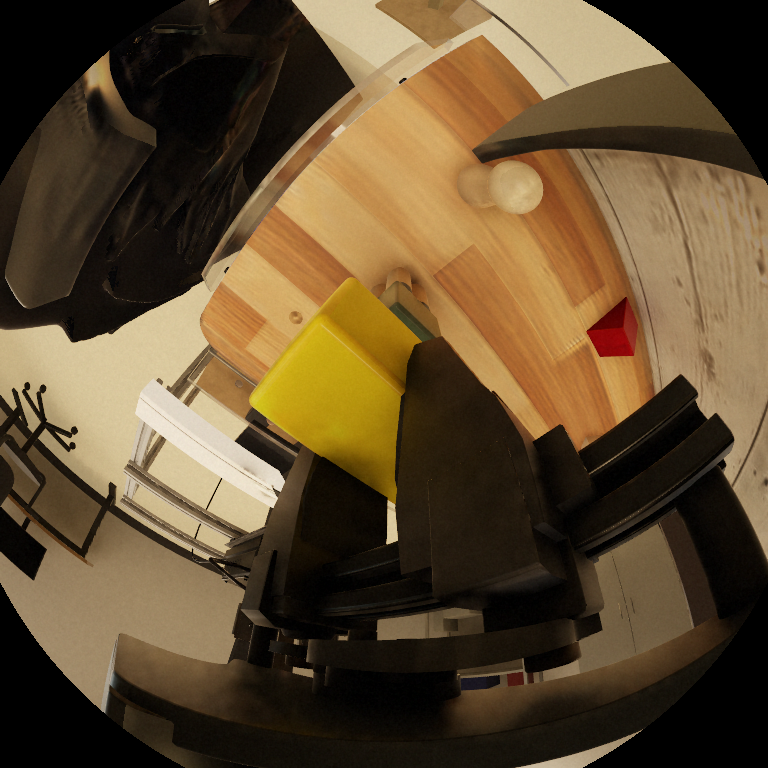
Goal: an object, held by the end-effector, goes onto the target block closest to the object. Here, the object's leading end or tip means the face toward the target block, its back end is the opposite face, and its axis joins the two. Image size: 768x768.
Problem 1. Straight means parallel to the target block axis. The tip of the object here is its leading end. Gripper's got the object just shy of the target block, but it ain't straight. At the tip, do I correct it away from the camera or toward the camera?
Toward
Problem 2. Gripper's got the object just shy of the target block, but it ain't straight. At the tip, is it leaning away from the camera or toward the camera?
Away
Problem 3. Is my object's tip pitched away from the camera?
Yes.
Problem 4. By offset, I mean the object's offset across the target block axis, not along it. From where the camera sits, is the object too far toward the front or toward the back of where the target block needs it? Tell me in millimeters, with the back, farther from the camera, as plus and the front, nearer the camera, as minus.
-8.7 mm
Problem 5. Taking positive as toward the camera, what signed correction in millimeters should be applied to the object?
-8.7 mm
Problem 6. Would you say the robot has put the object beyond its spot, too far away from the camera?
No
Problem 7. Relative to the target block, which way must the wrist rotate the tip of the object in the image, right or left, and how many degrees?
Left, 3 degrees
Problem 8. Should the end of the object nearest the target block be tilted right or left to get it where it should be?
left
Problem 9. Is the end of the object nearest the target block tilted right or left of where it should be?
right
